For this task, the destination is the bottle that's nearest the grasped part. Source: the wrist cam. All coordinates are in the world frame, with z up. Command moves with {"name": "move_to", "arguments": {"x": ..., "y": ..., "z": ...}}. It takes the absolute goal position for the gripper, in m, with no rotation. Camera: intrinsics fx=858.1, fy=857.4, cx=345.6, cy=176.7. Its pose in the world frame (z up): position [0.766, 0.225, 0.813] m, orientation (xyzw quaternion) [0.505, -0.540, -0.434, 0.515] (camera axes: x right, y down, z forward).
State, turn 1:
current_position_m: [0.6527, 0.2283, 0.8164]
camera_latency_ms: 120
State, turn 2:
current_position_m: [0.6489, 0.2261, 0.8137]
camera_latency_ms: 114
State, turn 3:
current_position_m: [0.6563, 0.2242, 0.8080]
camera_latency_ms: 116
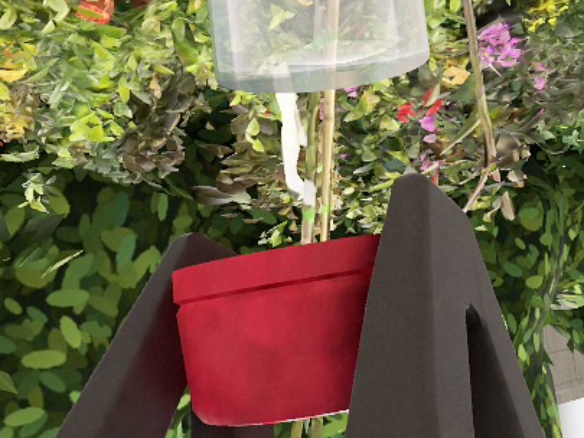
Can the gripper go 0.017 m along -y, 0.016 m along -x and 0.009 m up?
{"name": "move_to", "arguments": {"x": 0.6403, "y": 0.2072, "z": 0.8170}}
